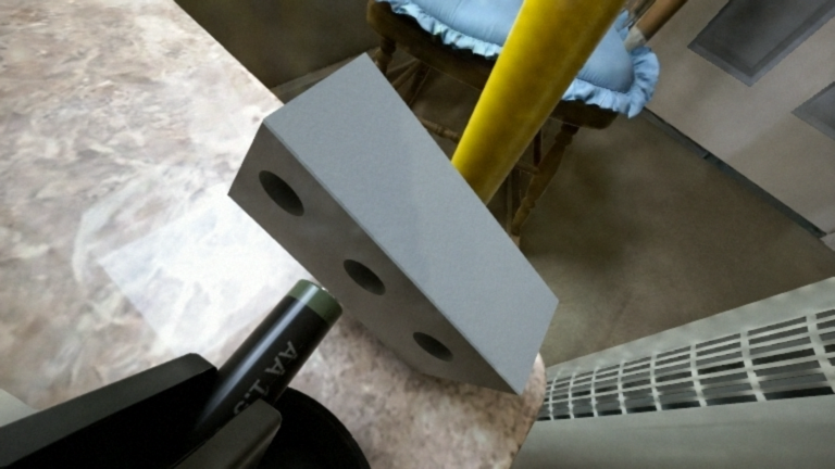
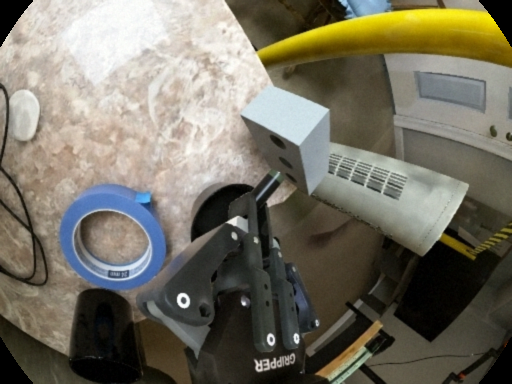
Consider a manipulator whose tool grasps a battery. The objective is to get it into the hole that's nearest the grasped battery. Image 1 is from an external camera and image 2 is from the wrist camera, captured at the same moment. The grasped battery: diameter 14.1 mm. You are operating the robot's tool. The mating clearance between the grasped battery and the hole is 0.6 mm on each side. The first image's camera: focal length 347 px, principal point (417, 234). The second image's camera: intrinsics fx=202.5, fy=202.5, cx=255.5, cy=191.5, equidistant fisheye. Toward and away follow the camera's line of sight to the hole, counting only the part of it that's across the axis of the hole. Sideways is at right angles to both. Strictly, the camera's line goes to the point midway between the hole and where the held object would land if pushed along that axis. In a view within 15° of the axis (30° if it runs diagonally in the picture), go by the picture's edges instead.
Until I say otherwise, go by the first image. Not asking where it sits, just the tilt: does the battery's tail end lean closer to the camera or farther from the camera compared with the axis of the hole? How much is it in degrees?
farther, 1.2 degrees

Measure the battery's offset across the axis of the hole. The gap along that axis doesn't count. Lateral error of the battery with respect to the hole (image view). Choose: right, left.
Left

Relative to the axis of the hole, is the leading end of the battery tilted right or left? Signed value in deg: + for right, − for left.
-1.6

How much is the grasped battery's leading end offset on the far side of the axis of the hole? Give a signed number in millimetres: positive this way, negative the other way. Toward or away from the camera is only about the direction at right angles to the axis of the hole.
-5.9

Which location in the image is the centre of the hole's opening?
(364, 277)

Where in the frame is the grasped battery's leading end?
(324, 292)

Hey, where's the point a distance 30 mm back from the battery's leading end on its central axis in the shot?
(234, 401)

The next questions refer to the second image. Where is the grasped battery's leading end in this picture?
(278, 172)

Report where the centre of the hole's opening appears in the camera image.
(285, 162)

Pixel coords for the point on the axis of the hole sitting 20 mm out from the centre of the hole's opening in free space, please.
(270, 180)

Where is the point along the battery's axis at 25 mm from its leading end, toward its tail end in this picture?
(258, 196)

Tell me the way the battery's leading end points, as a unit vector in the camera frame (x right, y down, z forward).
[0.64, -0.77, 0.03]

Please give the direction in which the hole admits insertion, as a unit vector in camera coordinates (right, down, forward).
[0.64, -0.76, 0.07]

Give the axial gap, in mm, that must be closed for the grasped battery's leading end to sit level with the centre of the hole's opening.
12.3 mm

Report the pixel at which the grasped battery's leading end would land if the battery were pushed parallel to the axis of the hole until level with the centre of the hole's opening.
(288, 161)

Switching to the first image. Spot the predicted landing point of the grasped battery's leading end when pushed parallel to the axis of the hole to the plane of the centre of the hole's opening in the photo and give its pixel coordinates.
(353, 259)

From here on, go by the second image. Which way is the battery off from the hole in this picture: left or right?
right
